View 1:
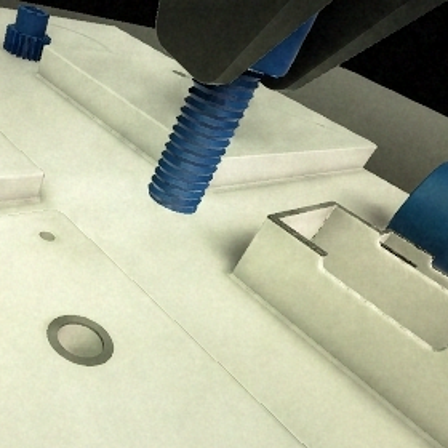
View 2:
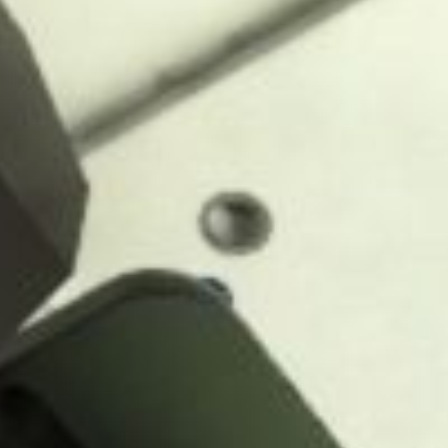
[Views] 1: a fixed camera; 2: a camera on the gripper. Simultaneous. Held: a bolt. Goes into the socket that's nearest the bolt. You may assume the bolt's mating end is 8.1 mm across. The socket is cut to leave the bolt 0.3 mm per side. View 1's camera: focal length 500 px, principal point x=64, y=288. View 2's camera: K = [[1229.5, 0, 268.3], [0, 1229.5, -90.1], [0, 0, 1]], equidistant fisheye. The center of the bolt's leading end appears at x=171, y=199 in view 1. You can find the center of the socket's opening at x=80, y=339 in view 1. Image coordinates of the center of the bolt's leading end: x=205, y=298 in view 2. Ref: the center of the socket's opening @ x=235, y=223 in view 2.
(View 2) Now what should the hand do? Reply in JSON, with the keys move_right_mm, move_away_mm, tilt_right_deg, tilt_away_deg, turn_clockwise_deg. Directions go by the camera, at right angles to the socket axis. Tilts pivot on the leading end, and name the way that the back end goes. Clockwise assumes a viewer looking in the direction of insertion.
{"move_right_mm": 2.0, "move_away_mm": 4.5, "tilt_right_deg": 2, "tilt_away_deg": 0, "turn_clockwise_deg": 0}
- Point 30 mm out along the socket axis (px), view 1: x=142, y=197
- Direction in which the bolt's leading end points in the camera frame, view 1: [-0.28, 0.77, 0.58]
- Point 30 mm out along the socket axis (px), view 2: x=213, y=325
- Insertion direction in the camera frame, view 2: [0.08, -0.28, 0.96]
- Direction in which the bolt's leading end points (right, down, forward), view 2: [0.11, -0.27, 0.96]
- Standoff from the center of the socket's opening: 30 mm
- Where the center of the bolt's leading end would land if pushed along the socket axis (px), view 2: x=228, y=199
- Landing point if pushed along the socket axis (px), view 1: x=105, y=338
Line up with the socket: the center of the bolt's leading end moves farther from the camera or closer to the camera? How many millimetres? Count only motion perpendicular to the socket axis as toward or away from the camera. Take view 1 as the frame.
3 mm closer
